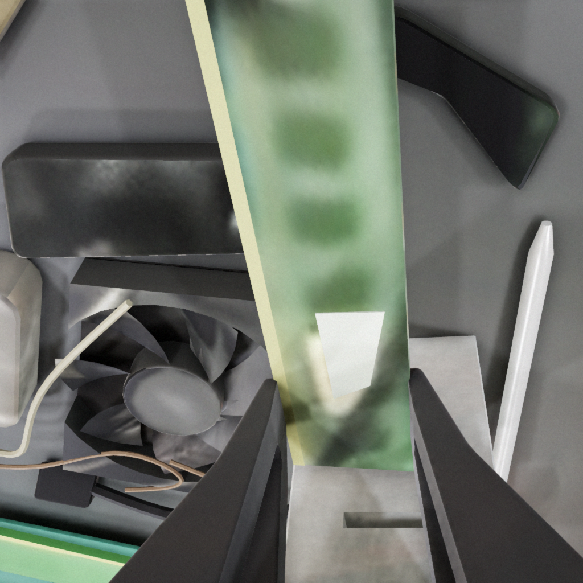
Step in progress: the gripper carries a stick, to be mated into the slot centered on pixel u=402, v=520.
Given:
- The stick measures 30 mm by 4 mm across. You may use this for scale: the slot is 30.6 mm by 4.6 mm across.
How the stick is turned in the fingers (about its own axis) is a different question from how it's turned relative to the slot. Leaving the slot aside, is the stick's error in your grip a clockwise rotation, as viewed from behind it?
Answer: Yes

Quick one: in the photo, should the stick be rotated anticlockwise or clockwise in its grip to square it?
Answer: It should be rotated anticlockwise in its grip.

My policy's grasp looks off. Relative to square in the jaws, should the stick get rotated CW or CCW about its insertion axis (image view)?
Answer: CCW

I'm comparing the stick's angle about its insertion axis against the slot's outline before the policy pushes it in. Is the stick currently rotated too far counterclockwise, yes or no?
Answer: No.

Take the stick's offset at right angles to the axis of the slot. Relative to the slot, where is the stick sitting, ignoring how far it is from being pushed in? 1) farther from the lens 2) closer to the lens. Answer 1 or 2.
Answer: 1

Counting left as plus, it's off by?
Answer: 10 mm

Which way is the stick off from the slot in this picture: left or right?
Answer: left

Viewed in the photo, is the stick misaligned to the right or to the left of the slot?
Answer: Left
